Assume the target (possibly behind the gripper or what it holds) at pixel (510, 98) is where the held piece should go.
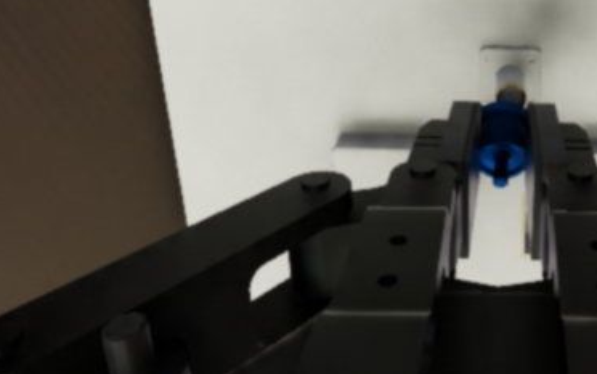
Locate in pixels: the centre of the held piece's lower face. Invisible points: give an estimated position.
x=503, y=119
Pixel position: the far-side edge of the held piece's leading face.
x=504, y=138
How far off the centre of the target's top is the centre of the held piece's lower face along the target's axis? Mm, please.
3.3 mm
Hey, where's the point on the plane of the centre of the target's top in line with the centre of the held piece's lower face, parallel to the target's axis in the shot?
x=504, y=114
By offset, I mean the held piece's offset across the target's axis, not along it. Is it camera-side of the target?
No.
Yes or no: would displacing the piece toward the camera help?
Yes
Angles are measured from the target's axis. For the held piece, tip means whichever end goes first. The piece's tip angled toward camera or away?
toward
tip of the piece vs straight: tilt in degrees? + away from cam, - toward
-20°
